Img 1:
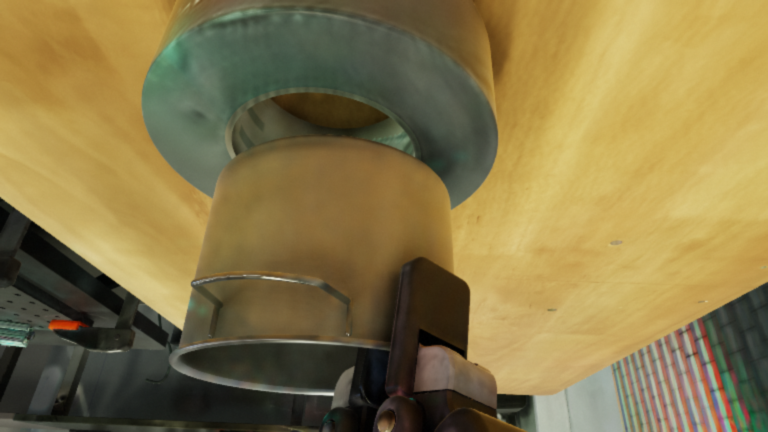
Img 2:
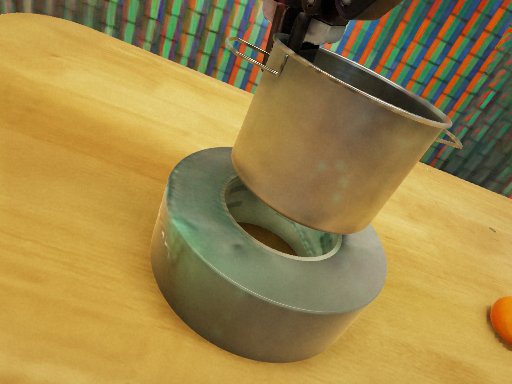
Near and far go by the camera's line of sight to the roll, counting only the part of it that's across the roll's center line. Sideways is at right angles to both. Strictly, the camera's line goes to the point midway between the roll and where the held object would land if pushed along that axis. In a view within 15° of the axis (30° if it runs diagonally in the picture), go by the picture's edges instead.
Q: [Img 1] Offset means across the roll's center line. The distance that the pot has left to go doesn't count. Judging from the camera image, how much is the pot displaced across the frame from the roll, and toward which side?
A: 6 mm toward the right

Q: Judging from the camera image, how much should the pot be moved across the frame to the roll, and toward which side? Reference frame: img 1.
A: 6 mm toward the left

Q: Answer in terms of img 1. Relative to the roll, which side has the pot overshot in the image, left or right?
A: Right

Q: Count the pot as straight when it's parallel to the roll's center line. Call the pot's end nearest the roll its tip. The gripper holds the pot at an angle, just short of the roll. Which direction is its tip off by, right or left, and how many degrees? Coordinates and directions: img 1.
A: Left, 1.7 degrees

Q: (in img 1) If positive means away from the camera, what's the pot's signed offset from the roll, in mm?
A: +2 mm

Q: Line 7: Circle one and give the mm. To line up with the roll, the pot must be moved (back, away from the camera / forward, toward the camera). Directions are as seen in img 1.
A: Forward, toward the camera, 2 mm
